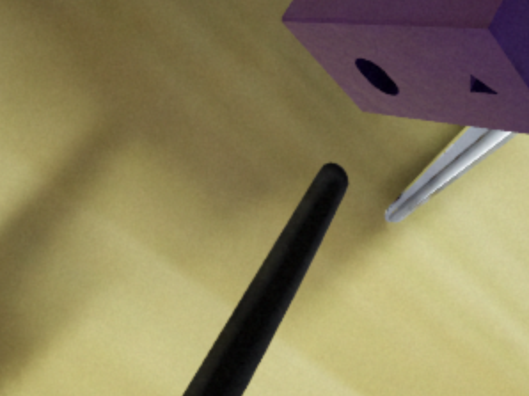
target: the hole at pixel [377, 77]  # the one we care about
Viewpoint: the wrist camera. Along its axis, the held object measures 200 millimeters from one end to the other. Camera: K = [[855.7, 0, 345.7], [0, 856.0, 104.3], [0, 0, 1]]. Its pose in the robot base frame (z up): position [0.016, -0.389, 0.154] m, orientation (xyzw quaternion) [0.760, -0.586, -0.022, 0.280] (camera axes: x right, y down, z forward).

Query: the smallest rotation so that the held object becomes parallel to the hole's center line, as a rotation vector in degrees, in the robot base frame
[0, 0, 0]
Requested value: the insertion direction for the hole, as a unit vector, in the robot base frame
[0.72, -0.44, -0.53]
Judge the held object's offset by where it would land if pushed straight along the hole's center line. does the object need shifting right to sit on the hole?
no
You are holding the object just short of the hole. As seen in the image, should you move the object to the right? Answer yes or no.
No
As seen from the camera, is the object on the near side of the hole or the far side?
near
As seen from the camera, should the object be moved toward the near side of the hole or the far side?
far
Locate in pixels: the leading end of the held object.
(340, 167)
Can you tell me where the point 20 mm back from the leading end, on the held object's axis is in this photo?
(249, 330)
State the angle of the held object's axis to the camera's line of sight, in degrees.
73°
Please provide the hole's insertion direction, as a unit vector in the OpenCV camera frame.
[0.47, -0.80, 0.36]
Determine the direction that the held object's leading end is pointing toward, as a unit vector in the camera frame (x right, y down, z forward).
[0.47, -0.81, 0.36]
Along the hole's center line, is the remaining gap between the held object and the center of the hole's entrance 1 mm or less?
No
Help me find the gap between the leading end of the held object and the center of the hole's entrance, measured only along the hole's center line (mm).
14.6 mm
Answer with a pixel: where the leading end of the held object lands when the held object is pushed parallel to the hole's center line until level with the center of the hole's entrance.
(399, 64)
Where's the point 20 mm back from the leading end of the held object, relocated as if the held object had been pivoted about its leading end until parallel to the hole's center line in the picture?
(248, 329)
